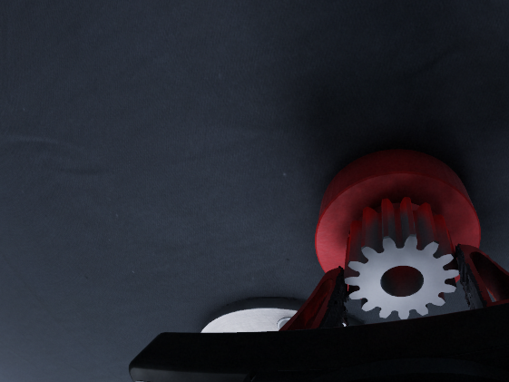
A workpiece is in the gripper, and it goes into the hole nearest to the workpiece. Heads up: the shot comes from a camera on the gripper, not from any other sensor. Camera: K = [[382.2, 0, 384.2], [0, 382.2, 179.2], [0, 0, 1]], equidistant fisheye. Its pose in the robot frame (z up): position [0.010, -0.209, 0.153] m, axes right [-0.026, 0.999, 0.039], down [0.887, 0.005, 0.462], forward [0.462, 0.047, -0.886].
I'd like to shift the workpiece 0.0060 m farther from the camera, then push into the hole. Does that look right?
Yes. It's already straight, so go ahead.
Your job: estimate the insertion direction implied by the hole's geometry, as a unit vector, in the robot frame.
[0.00, 0.00, -1.00]
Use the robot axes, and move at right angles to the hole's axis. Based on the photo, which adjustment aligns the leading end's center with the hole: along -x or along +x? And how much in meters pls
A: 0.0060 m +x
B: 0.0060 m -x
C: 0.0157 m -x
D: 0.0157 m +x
A
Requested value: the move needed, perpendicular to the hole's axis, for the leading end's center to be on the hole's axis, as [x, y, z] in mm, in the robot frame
[6.0, 0.6, 0.0]
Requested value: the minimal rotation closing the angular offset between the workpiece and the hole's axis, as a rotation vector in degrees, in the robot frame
[-1, 0, 0]
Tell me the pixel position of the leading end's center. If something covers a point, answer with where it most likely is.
(398, 240)
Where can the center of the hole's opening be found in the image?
(398, 247)
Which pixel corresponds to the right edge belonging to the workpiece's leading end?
(449, 234)
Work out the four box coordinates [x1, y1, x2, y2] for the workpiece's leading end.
[348, 196, 448, 277]
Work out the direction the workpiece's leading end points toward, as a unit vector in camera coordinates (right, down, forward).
[-0.02, -0.47, 0.88]
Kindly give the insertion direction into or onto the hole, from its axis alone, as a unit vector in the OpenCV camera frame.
[-0.04, -0.46, 0.89]
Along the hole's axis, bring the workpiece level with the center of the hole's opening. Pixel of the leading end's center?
(398, 236)
